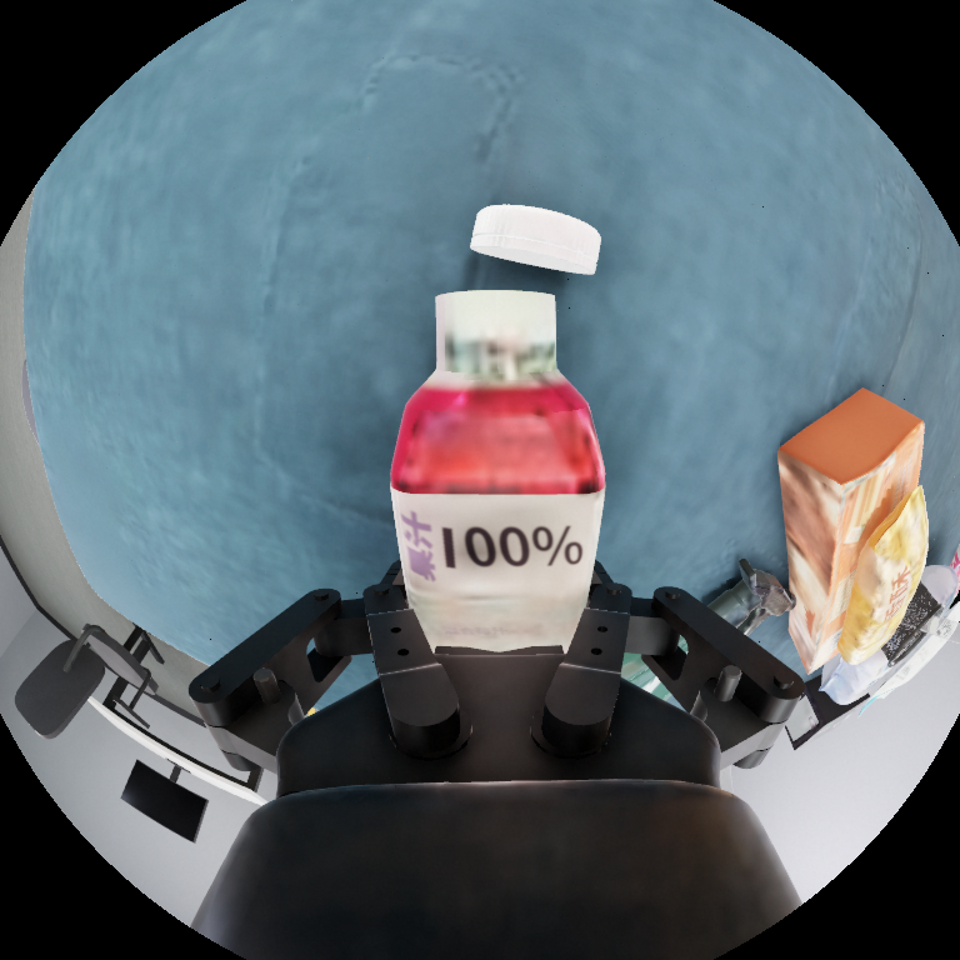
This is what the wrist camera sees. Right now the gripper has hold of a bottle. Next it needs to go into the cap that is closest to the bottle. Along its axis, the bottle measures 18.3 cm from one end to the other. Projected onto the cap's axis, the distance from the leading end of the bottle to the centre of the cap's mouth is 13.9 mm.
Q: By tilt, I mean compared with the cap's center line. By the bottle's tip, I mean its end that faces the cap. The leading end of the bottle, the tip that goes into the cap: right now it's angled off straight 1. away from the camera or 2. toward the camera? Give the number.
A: 1

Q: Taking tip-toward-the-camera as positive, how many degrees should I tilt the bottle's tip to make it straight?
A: 4 degrees

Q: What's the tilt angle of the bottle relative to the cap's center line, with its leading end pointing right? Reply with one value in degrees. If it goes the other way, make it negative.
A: -12

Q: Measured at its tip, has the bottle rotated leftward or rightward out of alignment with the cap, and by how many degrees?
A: Leftward, 12°

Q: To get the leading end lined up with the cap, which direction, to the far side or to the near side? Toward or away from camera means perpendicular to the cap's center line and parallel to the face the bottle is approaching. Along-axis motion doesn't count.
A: Far side

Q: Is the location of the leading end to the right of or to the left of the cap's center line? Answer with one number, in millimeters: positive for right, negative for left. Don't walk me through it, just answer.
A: -9
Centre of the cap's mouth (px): (532, 258)
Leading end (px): (495, 294)
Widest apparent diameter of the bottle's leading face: 119 px
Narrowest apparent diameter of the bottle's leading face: 8 px
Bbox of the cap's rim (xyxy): [477, 246, 587, 272]
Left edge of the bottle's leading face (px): (436, 296)
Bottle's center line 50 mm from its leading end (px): (497, 459)
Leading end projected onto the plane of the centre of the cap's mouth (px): (504, 248)
